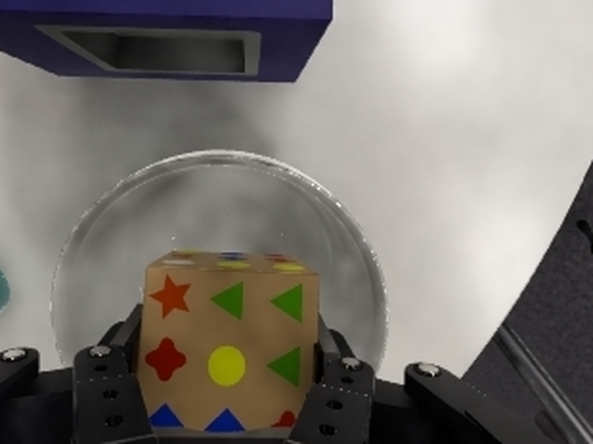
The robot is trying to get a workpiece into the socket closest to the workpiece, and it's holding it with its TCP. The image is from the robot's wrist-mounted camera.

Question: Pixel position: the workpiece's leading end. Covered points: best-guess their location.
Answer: (232, 257)
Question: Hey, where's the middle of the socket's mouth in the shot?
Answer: (167, 55)
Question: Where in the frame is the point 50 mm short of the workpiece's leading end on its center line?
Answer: (227, 405)
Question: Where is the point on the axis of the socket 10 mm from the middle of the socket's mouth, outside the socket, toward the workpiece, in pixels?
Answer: (166, 82)
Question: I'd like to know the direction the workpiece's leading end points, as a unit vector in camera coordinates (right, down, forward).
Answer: [0.03, -0.99, 0.17]
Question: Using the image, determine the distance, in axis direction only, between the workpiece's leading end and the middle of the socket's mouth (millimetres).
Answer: 74.0 mm
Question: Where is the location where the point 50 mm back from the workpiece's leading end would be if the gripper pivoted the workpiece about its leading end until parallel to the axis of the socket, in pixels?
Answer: (228, 397)
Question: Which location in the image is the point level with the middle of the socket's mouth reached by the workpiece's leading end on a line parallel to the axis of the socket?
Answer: (239, 58)
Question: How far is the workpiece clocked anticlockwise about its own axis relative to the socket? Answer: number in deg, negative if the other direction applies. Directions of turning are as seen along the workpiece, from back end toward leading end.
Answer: -2
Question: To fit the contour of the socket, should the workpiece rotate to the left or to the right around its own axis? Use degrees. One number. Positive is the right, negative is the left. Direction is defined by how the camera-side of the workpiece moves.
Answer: -2
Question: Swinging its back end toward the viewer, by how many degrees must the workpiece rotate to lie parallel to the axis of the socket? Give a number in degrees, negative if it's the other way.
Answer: -7
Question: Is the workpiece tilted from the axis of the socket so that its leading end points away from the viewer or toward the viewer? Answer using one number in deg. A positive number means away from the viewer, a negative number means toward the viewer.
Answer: 7
